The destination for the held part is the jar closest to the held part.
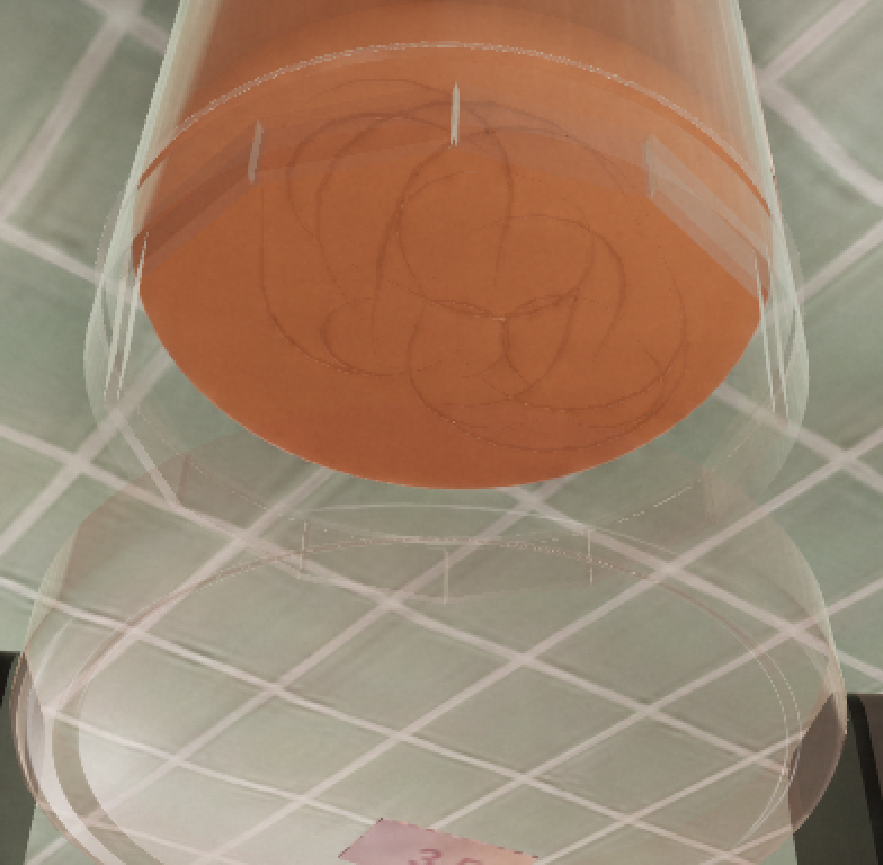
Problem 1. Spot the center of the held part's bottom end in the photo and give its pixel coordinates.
[434, 687]
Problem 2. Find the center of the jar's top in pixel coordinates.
[447, 415]
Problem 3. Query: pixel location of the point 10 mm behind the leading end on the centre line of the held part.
[433, 770]
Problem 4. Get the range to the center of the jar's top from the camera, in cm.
15.2 cm
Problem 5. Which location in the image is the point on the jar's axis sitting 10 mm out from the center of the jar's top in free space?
[445, 486]
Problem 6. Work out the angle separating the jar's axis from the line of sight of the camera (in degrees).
49°
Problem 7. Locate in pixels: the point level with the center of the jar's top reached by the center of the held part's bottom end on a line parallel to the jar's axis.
[441, 491]
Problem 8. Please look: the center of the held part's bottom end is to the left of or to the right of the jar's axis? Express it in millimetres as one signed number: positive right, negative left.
-0.4
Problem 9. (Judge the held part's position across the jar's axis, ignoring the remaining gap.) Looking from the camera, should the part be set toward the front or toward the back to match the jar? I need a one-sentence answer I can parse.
It should be set toward the front.
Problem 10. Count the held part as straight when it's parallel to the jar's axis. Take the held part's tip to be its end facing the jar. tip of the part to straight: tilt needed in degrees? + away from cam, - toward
-5°
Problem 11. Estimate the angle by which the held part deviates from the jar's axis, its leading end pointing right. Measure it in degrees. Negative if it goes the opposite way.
-1
